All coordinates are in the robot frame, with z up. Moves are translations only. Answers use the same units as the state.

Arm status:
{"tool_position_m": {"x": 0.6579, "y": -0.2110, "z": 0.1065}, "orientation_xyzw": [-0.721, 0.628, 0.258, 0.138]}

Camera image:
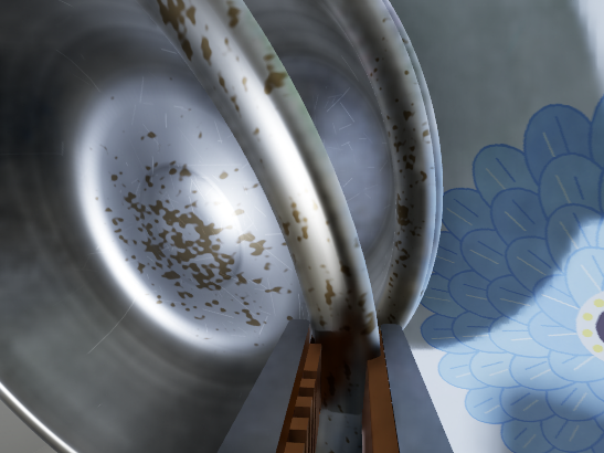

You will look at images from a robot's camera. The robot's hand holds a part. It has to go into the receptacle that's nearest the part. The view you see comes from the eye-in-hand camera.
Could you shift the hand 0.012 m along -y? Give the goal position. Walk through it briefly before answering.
Now at {"x": 0.6579, "y": -0.2110, "z": 0.1065}
Move by {"x": 0.0000, "y": -0.0120, "z": 0.0000}
x: 0.6579 + 0.0000 = 0.6579
y: -0.2110 - 0.0120 = -0.2230
z: 0.1065 + 0.0000 = 0.1065
Answer: {"x": 0.6579, "y": -0.2230, "z": 0.1065}
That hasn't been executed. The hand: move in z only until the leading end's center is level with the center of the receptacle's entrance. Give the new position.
{"x": 0.6579, "y": -0.2110, "z": 0.0864}
